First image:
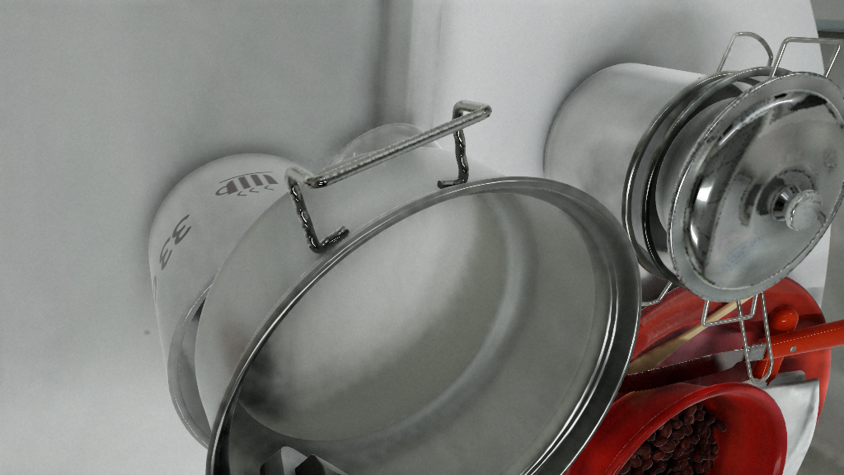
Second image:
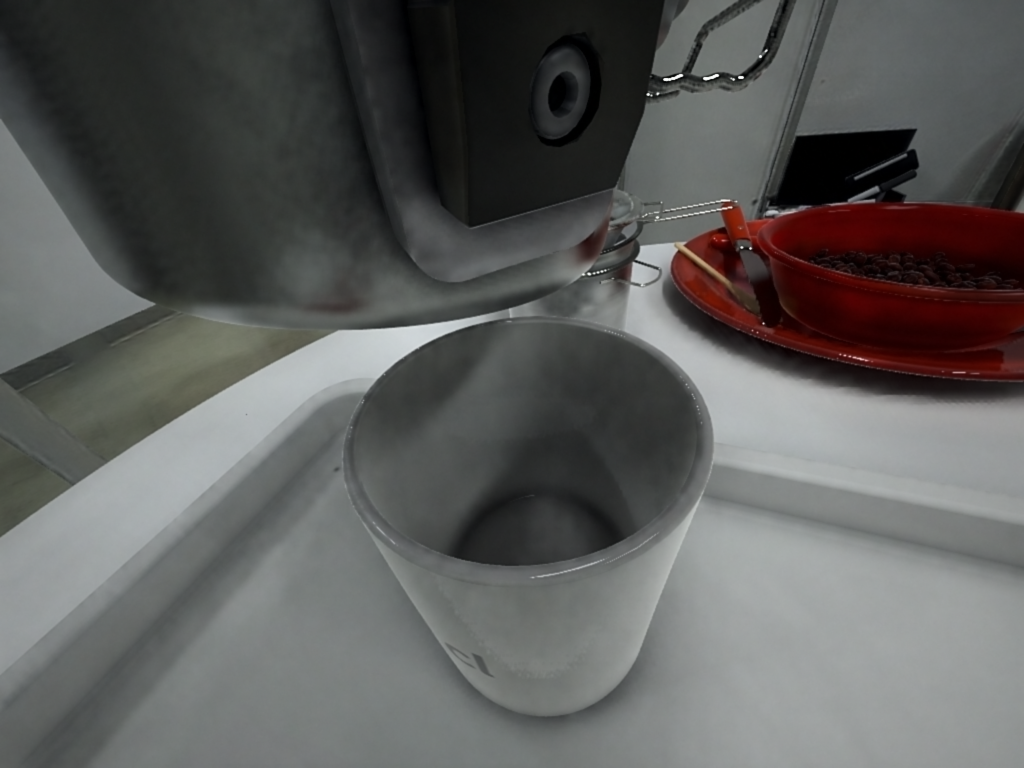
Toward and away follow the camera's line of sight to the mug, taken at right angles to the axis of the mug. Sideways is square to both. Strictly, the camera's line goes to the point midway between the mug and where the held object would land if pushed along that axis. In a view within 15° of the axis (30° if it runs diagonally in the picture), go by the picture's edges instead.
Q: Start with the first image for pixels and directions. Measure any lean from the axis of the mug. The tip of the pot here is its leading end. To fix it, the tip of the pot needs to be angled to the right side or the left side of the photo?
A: It needs to be angled to the right side.
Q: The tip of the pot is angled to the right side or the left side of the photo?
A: It is angled to the left side.
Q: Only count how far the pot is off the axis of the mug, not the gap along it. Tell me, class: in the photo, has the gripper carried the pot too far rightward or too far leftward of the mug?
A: It has carried it too far rightward.
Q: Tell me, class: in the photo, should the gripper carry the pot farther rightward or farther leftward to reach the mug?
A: It should carry it farther leftward.
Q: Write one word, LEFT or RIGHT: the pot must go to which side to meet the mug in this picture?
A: LEFT
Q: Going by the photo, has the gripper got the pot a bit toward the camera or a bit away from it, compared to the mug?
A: A bit toward the camera, 22 mm.
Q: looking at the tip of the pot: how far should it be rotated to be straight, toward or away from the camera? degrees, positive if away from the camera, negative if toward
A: +9°
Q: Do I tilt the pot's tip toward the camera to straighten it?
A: No.
